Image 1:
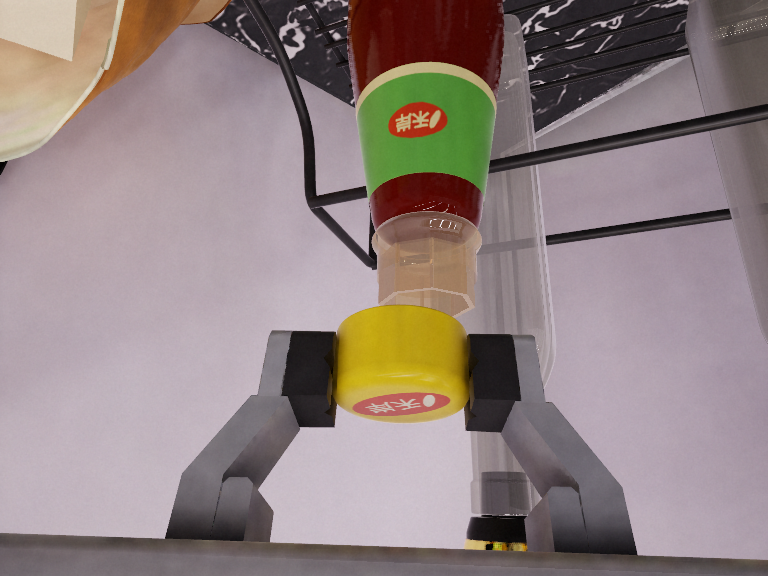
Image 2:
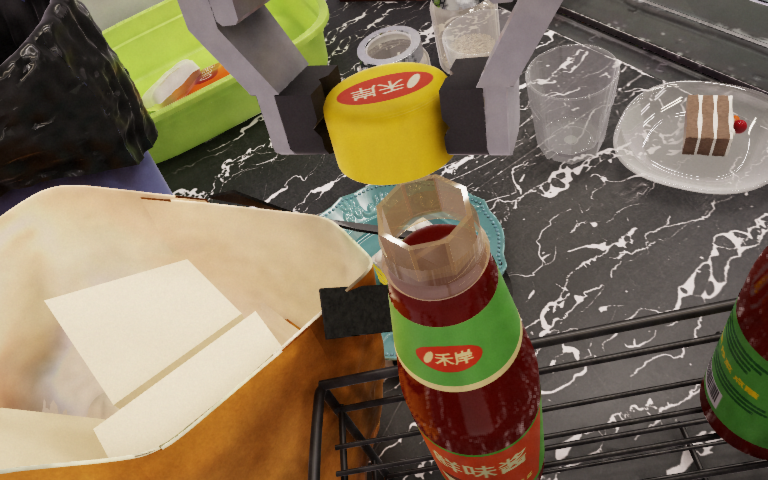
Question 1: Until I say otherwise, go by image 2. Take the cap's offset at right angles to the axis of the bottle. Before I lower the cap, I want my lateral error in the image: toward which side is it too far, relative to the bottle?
The left.
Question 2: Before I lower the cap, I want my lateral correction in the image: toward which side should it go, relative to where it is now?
The right.
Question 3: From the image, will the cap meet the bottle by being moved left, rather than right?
No
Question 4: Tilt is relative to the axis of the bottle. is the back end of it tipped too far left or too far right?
right
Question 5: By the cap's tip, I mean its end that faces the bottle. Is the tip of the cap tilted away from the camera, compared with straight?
No
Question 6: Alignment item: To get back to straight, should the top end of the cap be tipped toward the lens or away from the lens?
The top end should be tipped 9.8° toward the lens.
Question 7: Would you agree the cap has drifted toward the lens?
No
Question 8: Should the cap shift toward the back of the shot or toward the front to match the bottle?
Toward the front
